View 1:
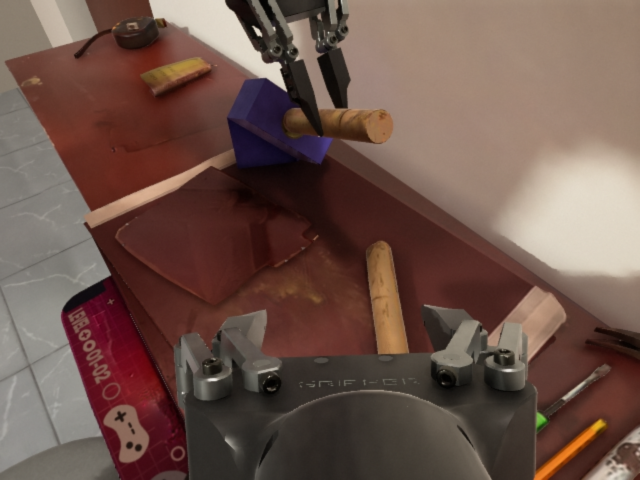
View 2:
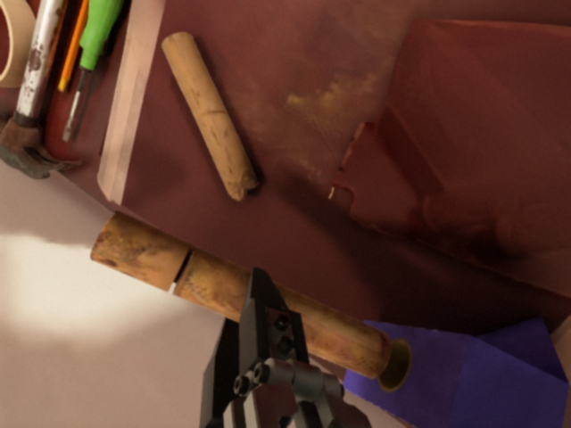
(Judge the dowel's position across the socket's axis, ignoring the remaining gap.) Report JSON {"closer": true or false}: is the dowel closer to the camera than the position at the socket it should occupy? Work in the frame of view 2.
{"closer": true}
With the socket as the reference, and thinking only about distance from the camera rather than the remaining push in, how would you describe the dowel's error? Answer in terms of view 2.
Closer to the camera than the target
